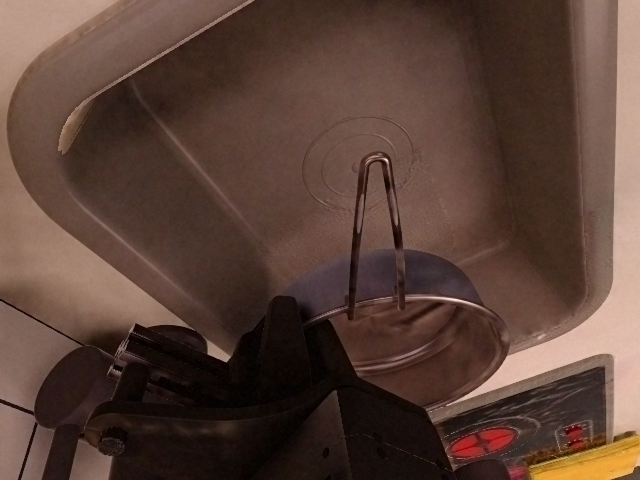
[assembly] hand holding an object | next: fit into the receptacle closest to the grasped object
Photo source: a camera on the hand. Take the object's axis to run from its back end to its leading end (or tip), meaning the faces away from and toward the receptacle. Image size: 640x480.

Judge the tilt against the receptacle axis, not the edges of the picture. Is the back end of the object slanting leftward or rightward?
It slants leftward.
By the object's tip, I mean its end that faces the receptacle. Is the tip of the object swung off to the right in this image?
Yes.
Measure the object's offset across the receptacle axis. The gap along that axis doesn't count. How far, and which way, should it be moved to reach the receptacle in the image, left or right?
14 mm right
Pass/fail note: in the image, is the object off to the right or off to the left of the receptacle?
Off to the left
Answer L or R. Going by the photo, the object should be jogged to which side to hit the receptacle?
R
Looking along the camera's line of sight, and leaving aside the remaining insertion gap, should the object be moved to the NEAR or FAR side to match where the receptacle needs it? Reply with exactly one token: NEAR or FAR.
NEAR
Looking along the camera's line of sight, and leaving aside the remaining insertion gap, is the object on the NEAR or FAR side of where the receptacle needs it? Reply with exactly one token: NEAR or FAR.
FAR
